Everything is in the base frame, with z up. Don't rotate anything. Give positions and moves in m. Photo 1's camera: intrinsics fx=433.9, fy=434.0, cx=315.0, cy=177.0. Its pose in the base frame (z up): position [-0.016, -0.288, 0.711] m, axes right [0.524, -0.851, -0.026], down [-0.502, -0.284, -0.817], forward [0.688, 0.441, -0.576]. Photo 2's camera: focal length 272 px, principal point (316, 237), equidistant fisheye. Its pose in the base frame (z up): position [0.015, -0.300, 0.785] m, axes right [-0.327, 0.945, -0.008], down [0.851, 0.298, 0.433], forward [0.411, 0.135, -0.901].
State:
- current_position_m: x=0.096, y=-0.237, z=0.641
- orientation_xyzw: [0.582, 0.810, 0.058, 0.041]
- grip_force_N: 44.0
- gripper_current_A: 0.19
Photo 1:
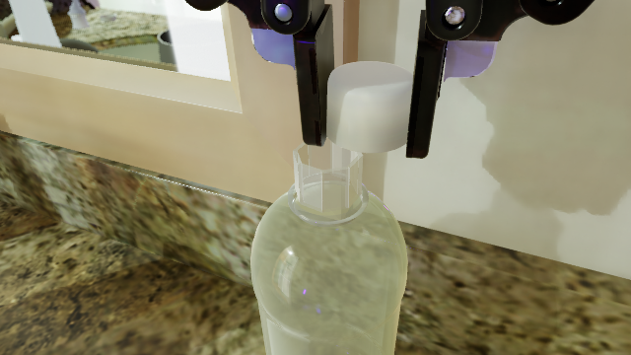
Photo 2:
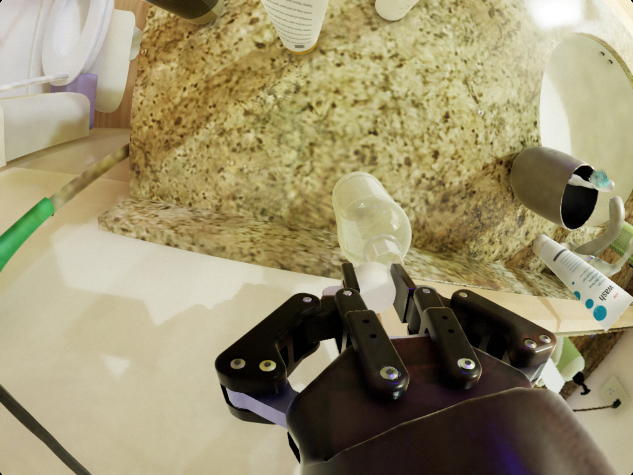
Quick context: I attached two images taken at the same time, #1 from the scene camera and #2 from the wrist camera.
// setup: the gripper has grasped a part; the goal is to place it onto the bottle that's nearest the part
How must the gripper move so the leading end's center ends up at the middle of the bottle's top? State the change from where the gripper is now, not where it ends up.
x=-0.012, y=0.008, z=-0.004
